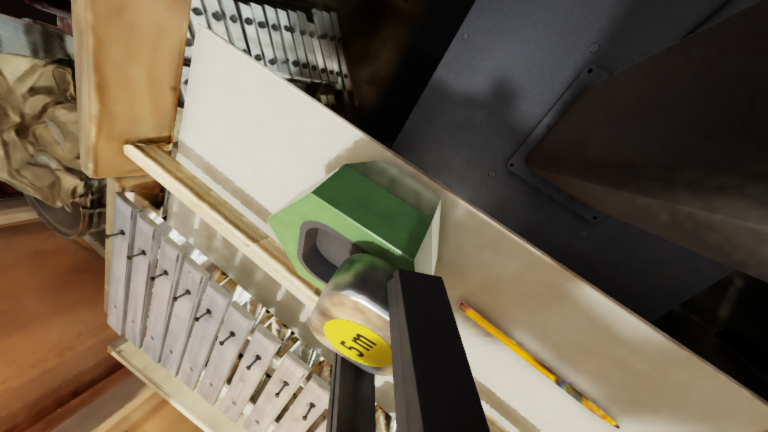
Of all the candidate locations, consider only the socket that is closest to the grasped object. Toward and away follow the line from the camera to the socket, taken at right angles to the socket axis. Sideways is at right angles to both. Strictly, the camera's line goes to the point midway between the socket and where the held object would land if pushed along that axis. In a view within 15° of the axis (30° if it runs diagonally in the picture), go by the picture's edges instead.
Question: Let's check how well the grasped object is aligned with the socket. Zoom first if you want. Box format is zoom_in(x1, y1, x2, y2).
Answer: zoom_in(220, 32, 620, 432)
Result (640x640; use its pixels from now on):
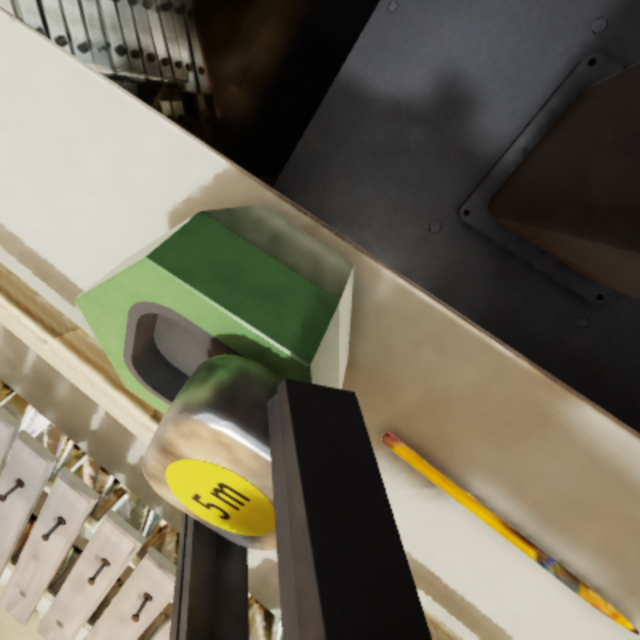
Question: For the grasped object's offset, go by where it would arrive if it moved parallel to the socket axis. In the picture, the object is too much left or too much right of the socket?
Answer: Too much right
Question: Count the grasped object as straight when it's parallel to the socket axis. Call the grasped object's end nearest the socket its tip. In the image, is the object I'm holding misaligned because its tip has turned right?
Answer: No
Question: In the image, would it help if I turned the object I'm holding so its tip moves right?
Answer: Yes
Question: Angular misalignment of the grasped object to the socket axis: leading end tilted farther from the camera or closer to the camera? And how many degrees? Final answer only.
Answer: 10° farther
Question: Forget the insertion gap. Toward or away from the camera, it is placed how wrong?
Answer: Too much toward the camera
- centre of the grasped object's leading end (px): [254, 423]
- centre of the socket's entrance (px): [192, 380]
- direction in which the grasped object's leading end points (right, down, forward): [0.33, -0.52, 0.79]
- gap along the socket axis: 9 mm
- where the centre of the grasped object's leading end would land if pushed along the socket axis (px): [265, 403]
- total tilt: 10°
